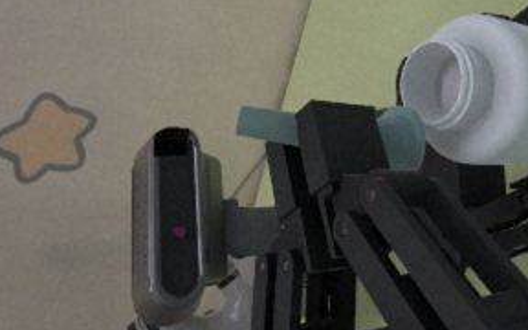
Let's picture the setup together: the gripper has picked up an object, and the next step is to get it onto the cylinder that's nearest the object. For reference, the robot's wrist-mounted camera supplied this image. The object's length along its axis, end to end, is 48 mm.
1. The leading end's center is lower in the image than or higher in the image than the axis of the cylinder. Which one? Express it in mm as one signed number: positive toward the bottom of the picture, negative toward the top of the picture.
18
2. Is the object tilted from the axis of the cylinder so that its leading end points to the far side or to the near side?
Near side
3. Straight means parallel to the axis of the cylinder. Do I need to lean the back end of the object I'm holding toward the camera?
Yes.
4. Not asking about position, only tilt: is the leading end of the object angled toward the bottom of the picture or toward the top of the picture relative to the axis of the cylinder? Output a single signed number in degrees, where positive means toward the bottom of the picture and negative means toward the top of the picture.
4.0
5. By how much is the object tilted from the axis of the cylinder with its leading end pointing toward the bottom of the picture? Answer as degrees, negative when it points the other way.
4.0
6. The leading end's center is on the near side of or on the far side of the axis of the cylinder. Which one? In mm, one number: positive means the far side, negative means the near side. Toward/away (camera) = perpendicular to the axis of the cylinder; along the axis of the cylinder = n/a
8
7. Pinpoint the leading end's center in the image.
[397, 145]
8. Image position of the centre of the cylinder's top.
[429, 81]
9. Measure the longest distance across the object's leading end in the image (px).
81
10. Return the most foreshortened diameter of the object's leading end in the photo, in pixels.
52
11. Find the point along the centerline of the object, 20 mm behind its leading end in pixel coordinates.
[337, 135]
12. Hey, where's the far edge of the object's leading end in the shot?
[373, 141]
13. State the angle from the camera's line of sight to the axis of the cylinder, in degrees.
43.7
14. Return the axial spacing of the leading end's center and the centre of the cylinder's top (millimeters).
2
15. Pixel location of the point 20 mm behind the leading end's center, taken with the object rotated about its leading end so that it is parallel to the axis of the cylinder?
[339, 142]
